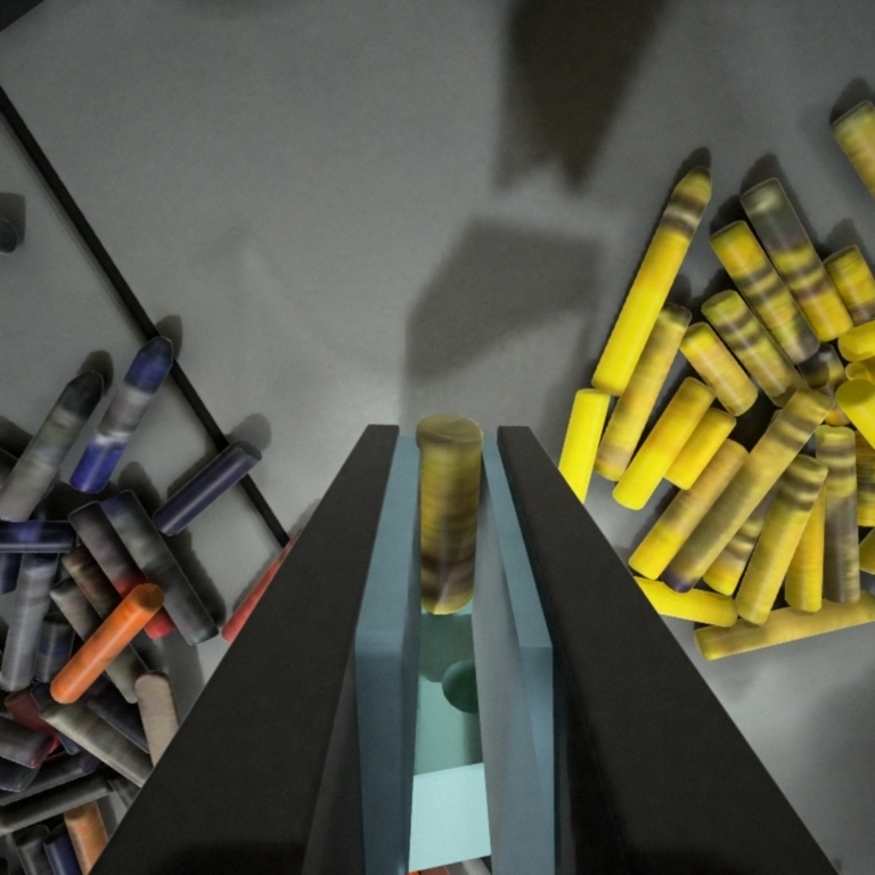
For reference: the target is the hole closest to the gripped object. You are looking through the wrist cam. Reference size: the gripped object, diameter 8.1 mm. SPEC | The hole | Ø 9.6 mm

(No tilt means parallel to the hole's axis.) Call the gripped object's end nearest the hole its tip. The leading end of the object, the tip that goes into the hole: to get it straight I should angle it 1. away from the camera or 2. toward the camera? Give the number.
1

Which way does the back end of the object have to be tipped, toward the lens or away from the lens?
Toward the lens

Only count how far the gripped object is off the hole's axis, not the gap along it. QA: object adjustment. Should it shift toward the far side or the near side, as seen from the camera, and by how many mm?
Far side, 0.7 mm

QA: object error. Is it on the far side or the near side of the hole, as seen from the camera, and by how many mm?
Near side, 0.7 mm

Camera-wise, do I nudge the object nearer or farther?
farther

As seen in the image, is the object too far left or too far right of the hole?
Too far left

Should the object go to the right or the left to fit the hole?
It should go to the right.

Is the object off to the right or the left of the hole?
It's off to the left.
